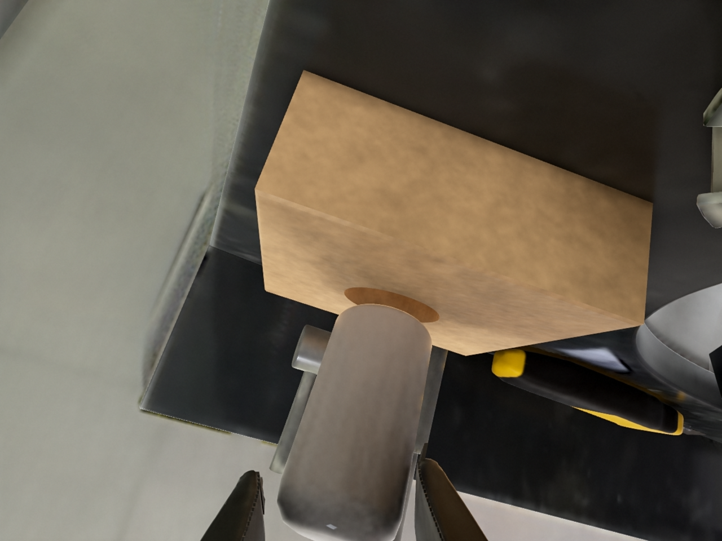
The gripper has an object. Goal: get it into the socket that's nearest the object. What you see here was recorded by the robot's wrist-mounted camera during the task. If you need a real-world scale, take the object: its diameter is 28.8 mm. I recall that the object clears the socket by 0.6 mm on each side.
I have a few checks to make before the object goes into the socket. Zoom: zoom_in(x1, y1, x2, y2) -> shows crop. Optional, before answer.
zoom_in(170, 121, 590, 541)
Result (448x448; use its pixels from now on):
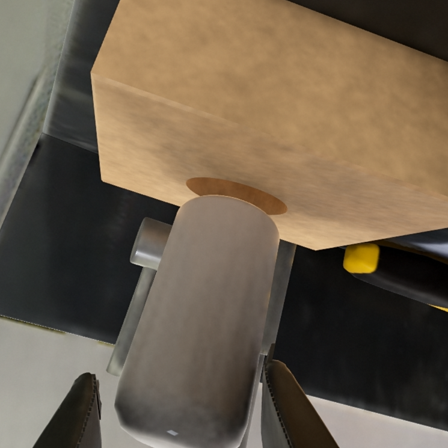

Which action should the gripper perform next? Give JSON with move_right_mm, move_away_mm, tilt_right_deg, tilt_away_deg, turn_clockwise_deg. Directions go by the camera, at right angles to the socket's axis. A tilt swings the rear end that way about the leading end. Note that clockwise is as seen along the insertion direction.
{"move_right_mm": 0.1, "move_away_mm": 2.1, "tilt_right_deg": 0, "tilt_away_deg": 20, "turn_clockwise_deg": 0}
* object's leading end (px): x=228, y=223
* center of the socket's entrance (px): x=235, y=197
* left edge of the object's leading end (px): x=179, y=210
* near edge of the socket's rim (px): x=239, y=183
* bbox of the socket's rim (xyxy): [185, 177, 287, 215]
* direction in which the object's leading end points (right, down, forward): [0.25, -0.75, 0.61]
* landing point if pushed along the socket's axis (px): x=236, y=195
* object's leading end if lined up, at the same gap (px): x=228, y=225
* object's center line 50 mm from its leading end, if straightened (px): x=175, y=420
